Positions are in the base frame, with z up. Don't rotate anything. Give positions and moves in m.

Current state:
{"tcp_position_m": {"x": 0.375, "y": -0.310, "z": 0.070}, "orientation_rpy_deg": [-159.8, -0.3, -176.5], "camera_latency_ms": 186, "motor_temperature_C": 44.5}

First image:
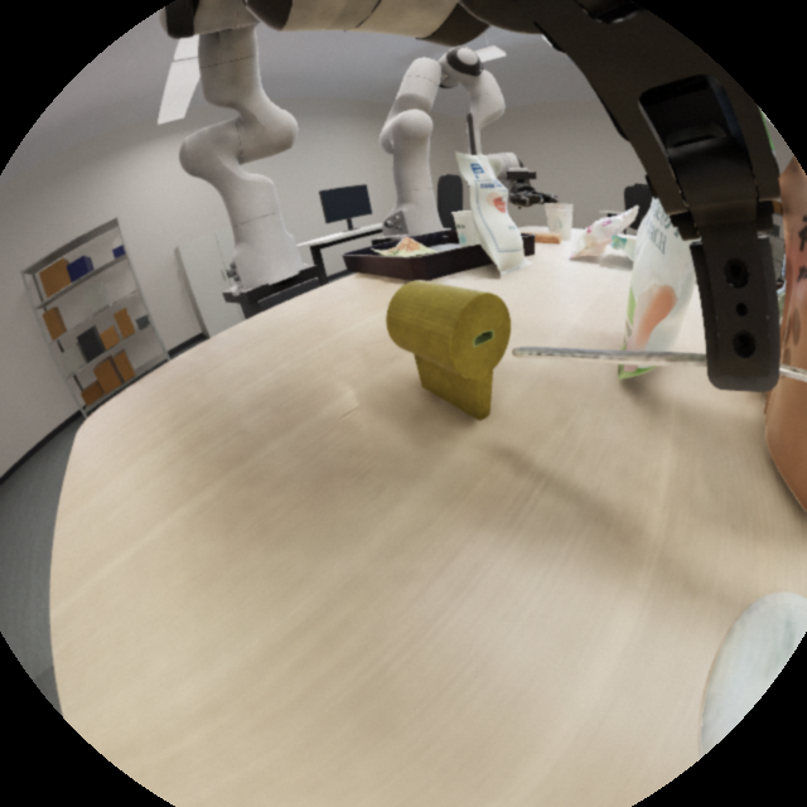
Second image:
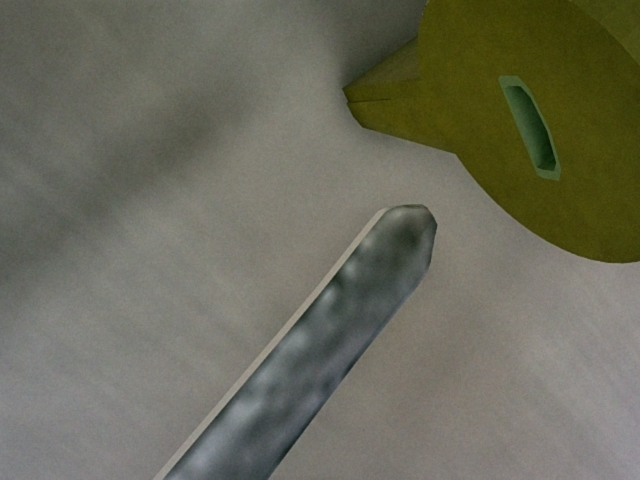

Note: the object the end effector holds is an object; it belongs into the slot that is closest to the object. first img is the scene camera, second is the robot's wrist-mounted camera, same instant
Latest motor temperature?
44.5 C

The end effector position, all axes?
{"x": 0.375, "y": -0.310, "z": 0.070}
